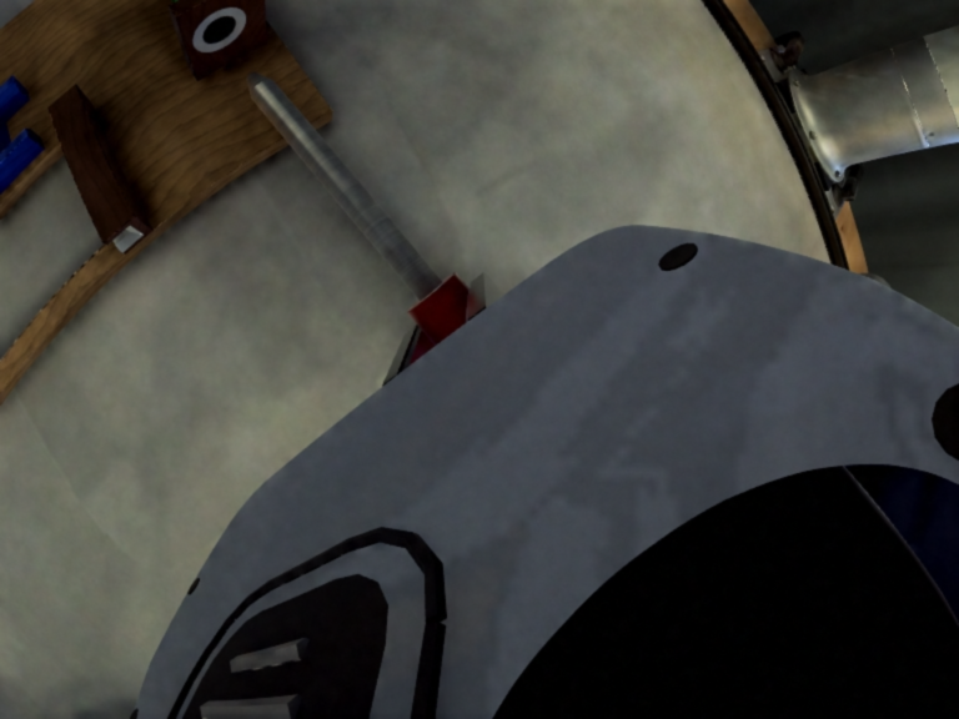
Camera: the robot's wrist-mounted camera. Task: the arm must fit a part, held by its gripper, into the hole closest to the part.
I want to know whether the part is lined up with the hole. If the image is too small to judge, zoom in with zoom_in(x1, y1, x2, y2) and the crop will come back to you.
zoom_in(150, 10, 320, 180)
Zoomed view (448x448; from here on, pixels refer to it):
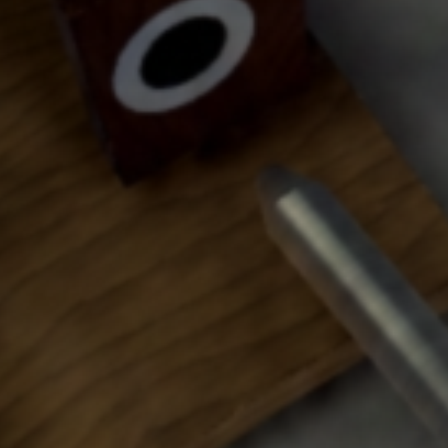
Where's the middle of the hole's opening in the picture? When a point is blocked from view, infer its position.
(183, 53)
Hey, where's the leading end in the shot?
(266, 173)
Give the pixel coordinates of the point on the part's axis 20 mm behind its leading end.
(347, 270)
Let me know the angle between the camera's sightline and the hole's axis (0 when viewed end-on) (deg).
48
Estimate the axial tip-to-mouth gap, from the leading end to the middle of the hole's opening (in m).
0.0280
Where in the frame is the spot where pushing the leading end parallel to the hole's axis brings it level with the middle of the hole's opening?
(182, 50)
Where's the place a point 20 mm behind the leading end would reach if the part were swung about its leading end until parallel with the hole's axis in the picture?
(337, 278)
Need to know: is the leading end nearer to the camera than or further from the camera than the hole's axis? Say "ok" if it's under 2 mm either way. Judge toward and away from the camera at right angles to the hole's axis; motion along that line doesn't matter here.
ok
